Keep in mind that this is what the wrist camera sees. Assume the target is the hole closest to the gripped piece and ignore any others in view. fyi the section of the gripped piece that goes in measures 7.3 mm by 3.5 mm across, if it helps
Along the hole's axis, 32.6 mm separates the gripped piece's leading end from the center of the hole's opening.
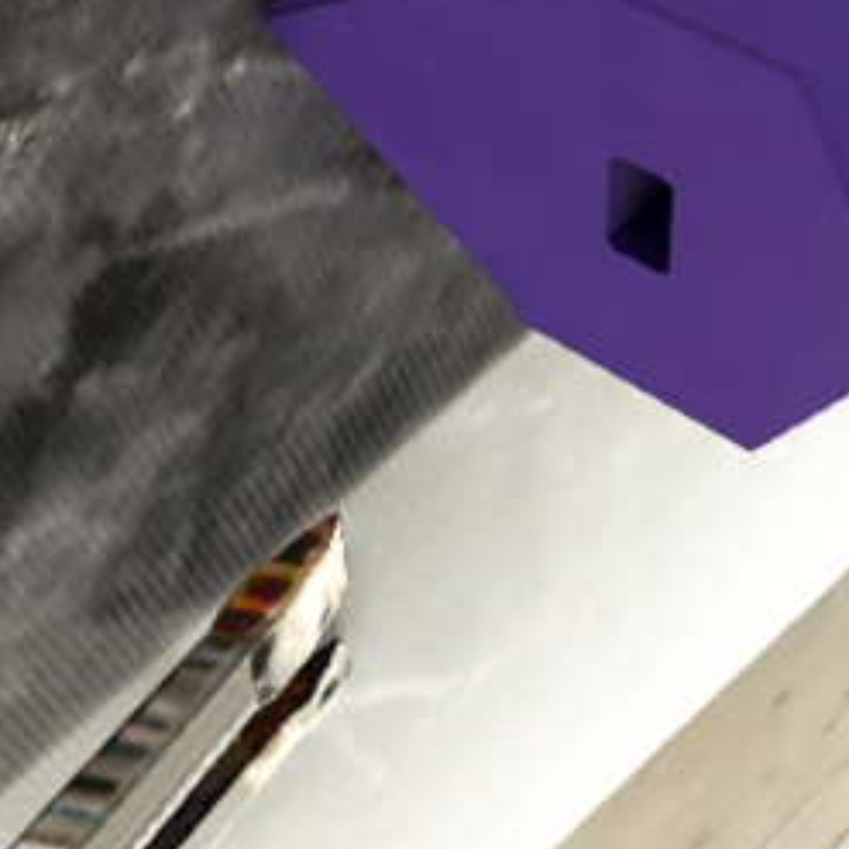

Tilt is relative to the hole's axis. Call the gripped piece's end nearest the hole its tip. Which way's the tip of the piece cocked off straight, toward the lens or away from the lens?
Away
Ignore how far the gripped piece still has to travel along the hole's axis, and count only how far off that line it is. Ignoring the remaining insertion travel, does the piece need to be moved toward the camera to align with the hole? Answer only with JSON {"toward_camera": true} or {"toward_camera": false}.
{"toward_camera": false}
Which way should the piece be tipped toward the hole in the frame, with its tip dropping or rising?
dropping
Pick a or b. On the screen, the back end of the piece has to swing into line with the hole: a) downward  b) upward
b
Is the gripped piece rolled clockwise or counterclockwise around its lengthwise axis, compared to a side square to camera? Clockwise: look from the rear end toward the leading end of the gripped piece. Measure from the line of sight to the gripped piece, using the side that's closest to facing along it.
Counterclockwise
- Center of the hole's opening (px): (639, 216)
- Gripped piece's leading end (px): (341, 545)
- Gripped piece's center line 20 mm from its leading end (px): (145, 771)
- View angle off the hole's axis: 57°
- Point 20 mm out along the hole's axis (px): (429, 402)
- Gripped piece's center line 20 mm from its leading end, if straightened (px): (109, 751)
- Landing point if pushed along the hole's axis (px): (695, 228)
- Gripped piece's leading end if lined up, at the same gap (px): (291, 523)
